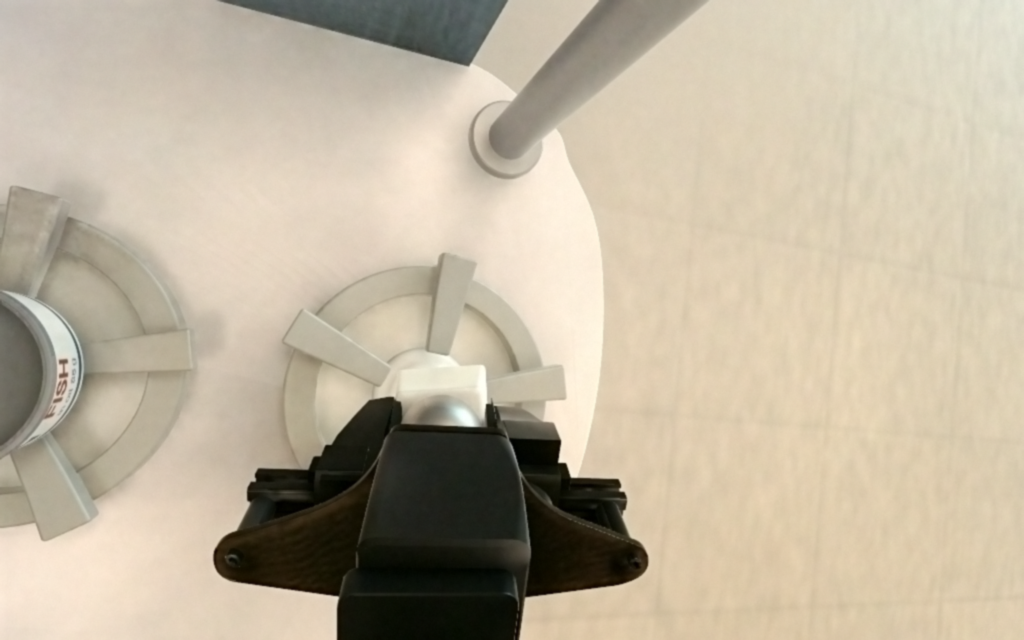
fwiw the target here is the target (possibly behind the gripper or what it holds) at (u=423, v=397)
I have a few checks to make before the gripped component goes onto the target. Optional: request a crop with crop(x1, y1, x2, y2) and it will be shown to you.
crop(360, 340, 510, 490)
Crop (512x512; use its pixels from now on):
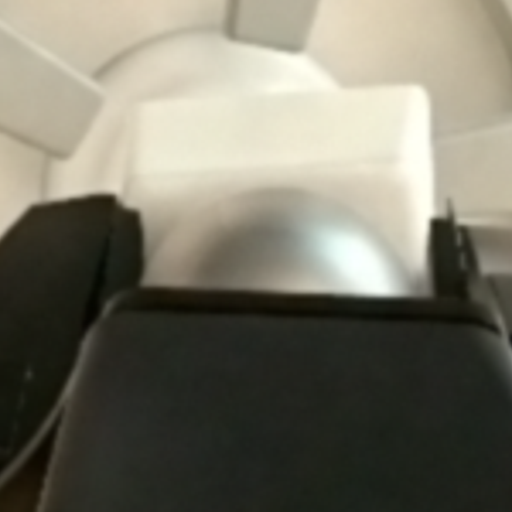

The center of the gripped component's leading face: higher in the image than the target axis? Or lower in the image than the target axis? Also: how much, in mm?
0 mm

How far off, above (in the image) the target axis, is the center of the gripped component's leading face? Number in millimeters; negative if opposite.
0

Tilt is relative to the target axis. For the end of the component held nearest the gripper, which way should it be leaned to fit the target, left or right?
right

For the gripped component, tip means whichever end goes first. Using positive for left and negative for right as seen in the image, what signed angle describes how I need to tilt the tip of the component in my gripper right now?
12°

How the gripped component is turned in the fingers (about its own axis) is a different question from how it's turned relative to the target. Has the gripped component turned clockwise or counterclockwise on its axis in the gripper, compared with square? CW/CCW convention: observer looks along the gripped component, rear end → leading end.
counterclockwise

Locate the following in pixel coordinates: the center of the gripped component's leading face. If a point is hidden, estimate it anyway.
(286, 242)

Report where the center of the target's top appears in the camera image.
(217, 196)

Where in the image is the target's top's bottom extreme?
(216, 317)

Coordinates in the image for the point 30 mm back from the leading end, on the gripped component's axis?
(282, 275)

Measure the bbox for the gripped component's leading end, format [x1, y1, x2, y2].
[127, 83, 443, 403]

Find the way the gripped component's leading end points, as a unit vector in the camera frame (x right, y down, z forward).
[-0.10, 0.04, 0.99]

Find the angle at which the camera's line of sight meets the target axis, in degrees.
12 degrees

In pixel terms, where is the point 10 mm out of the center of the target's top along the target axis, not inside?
(229, 204)

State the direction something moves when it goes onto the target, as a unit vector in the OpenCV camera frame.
[-0.31, 0.02, 0.95]

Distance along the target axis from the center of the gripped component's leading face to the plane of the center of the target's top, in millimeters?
Hard to tell when looking along the axis: roughly 22 to 52 mm. A side view would help.

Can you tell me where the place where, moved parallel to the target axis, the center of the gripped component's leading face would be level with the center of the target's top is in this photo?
(218, 197)
